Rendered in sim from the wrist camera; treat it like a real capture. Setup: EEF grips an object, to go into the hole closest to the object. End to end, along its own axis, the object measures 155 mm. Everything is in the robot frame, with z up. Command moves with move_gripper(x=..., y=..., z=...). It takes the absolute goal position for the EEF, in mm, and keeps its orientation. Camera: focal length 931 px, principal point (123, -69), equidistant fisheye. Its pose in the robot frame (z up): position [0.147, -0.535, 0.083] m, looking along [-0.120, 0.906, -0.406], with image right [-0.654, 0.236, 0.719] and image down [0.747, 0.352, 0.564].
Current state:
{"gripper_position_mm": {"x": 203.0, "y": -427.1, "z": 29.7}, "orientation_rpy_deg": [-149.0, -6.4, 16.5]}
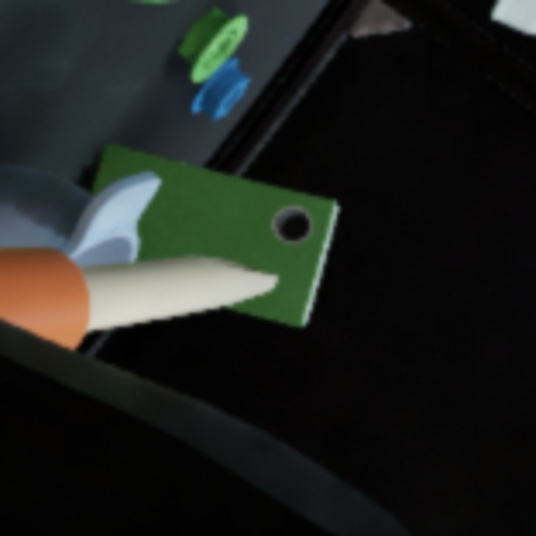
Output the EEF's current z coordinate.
29.7
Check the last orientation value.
[-149.0, -6.4, 16.5]
